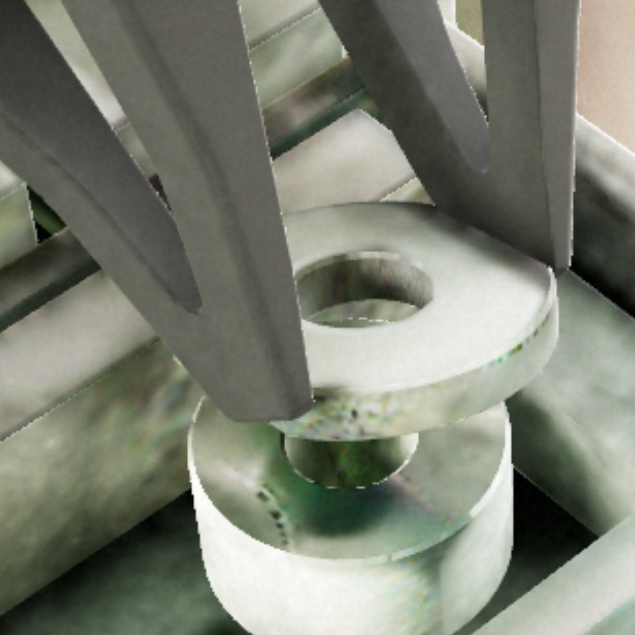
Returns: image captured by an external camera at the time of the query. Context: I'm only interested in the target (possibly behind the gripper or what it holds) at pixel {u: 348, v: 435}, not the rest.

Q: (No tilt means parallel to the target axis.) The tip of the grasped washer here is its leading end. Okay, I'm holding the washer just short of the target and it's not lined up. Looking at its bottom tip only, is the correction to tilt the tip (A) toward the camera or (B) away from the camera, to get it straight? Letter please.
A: B

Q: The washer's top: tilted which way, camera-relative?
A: Away from the camera.

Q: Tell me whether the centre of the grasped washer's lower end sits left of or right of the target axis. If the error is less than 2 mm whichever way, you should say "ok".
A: right

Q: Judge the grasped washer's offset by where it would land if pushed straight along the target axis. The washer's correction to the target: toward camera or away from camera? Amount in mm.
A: Toward camera, 0.6 mm.

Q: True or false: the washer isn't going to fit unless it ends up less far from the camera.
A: True

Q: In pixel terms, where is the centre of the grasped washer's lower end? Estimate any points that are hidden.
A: [366, 339]

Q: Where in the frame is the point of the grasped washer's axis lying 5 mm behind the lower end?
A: [362, 303]

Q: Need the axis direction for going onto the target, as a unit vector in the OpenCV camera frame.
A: [0.02, 0.66, 0.75]

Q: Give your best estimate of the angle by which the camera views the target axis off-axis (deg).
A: 41°

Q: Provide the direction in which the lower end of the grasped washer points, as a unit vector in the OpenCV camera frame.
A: [0.06, 0.85, 0.52]

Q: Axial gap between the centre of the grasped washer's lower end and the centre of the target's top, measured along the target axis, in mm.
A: 16.4 mm

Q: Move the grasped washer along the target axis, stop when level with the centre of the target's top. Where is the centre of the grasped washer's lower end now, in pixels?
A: [372, 429]

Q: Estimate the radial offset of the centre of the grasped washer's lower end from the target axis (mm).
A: 3.1 mm
